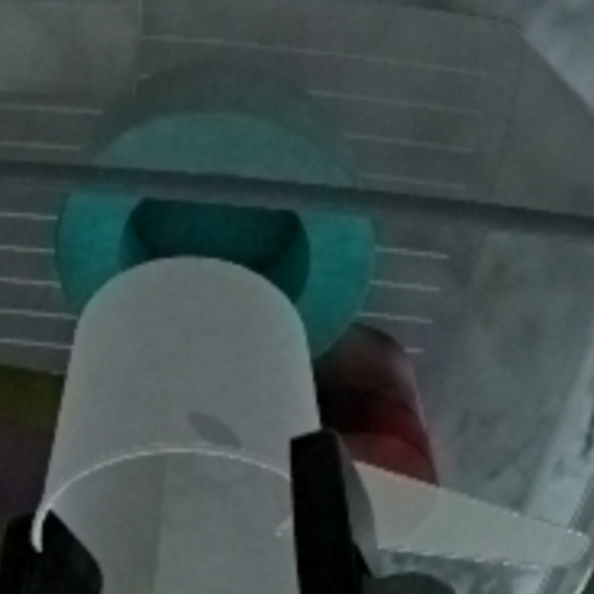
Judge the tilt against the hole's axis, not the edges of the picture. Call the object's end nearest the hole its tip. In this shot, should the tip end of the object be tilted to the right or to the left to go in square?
It should be tilted to the right.

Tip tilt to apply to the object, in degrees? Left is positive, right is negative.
-2°

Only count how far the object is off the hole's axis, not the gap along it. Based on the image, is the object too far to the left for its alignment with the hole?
Yes

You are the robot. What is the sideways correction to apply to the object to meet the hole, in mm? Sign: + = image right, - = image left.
+3.8 mm

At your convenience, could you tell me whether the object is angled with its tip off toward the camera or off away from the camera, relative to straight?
Toward

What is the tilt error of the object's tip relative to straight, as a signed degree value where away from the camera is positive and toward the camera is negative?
-4°

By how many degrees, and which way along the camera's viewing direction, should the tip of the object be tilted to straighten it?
4° away from the camera

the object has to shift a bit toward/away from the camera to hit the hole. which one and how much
away, 13.3 mm
